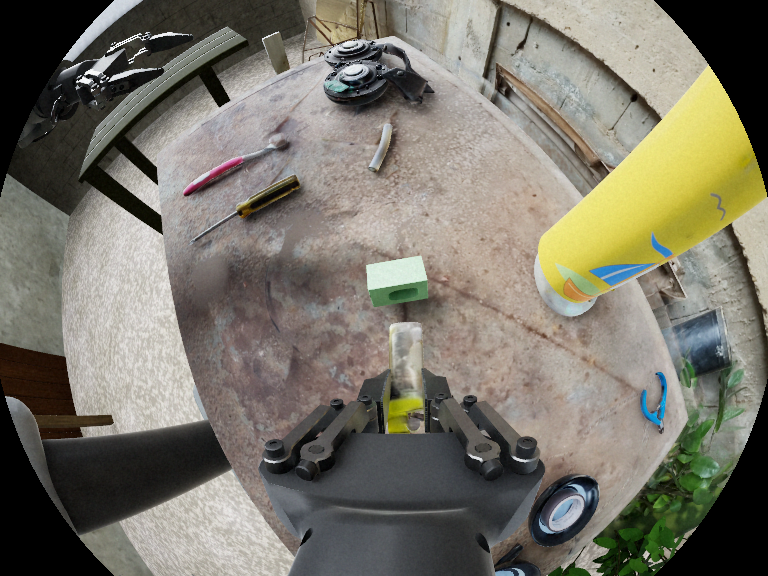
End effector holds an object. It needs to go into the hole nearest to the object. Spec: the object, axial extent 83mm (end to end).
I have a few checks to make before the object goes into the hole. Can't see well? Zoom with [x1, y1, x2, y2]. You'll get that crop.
[300, 210, 510, 420]
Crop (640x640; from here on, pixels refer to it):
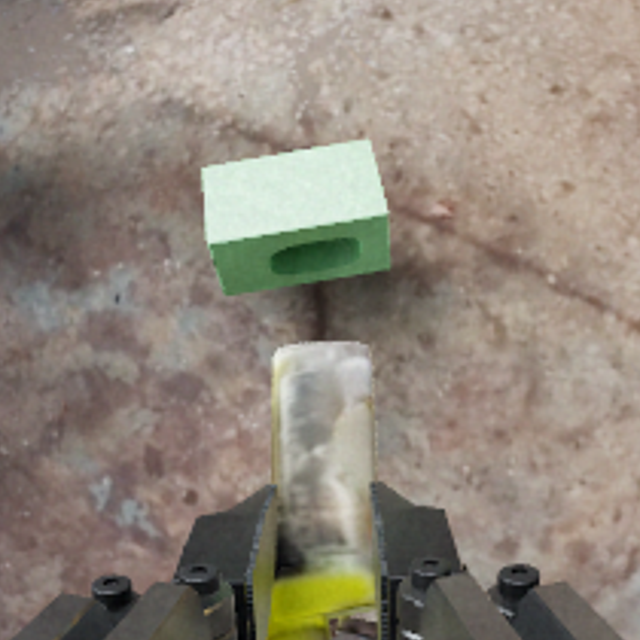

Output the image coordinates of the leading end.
(321, 353)

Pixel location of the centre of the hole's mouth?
(315, 256)

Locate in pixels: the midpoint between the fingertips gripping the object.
(324, 491)

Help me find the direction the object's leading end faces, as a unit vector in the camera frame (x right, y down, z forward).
[0.02, -0.71, 0.70]

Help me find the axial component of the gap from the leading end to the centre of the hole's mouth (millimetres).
30 mm

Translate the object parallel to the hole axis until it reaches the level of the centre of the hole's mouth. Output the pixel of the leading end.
(306, 259)

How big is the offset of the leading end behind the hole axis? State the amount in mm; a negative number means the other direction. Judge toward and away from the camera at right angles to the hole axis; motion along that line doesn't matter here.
0

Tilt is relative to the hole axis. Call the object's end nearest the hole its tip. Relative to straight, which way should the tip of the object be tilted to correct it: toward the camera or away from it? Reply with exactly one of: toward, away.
toward
